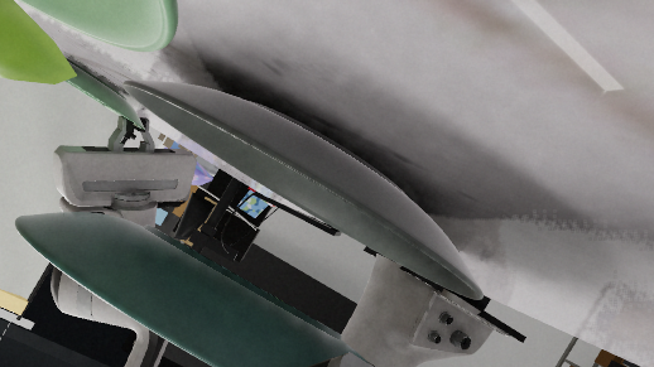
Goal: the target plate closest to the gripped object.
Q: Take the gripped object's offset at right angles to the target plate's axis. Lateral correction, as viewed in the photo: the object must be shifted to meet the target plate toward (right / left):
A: Right

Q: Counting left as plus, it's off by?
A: 2 mm

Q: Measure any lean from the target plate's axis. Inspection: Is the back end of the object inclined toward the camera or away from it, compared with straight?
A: The back end is inclined 7.9° toward the camera.

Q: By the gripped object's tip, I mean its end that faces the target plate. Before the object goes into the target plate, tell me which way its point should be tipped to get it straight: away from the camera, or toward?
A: Toward

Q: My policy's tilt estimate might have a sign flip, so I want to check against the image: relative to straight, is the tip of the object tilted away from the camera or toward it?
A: The tip is tilted away from the camera.
